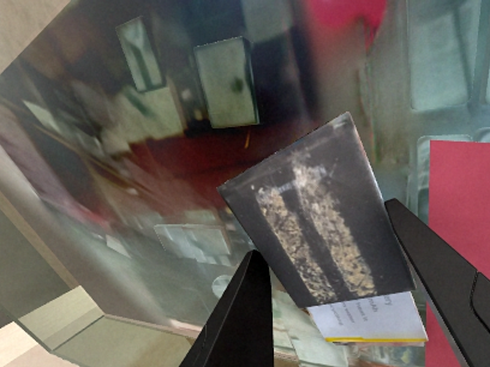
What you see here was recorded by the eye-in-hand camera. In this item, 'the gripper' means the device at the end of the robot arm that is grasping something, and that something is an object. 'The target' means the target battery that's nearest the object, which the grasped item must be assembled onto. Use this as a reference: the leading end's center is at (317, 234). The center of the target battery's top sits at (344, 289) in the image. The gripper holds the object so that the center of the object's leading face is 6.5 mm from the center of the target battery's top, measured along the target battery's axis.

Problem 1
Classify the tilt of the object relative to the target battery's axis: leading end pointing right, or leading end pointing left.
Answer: Left

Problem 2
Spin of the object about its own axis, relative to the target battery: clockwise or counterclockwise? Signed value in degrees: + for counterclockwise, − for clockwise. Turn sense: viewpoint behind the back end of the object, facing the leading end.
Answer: 0

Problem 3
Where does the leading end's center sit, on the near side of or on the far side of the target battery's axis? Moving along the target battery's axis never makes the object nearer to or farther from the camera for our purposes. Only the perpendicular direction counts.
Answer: Near side

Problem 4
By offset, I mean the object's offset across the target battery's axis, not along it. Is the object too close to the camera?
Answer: Yes.

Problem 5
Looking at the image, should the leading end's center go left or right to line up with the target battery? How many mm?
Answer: 21 mm right

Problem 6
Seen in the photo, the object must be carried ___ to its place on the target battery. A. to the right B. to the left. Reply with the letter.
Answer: A
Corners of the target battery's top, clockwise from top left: (263, 238), (376, 200), (430, 342), (325, 343)
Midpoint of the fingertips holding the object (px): (313, 235)
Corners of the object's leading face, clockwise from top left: (220, 185), (348, 108), (415, 283), (300, 303)
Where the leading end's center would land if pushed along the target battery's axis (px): (321, 227)
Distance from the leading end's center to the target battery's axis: 37 mm
